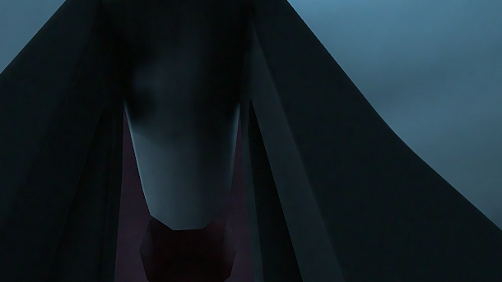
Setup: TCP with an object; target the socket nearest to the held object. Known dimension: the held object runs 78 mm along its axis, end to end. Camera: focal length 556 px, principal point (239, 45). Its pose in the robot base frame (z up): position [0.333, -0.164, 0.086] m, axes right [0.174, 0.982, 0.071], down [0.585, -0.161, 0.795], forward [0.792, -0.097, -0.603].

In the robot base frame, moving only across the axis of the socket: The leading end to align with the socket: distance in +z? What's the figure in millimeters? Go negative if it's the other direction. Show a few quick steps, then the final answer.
Move right ≈ 0.3 mm, along [0.25, 0.97, 0.02]
Move away from the camera ≈ -3.3 mm, along [0.00, 0.02, -1.00]
z: 0.3 × 0.02 + -3.3 × -1.0 = 3.3 mm
Final answer: 3.3
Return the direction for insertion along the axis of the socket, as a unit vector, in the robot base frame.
[0.97, -0.25, 0.00]
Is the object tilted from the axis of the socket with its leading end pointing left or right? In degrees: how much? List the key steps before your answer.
Leading end at (187, 187)
30 mm back along its center line: (184, 101)
If it were straight, that would be at (187, 100)
The difference has a component of 2.6 px left
At about 7.29 px/mm, that's 2.6 / 7.29 = 0.4 mm
Its tail end leans asin(0.4 / 30) = 1° that way, so its leading end points right
Final answer: Right, 1°
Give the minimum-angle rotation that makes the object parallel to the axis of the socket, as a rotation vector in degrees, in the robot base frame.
[0, 0, -1]
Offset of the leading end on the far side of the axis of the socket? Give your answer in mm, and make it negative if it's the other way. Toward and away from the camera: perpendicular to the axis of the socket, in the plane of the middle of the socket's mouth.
3.3
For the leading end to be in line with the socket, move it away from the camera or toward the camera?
Toward
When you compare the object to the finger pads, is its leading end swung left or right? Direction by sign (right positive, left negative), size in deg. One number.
-1
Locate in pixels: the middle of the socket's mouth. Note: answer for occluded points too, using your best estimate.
(188, 248)
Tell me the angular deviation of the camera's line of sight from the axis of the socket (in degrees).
17°
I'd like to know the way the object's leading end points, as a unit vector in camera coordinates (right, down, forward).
[-0.06, 0.60, 0.80]
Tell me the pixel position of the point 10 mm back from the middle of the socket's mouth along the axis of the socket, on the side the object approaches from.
(188, 232)
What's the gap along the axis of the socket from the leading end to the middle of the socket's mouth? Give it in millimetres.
23.8 mm
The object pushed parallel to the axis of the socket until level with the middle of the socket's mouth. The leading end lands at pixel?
(187, 232)
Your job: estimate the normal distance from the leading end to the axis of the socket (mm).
3.3 mm
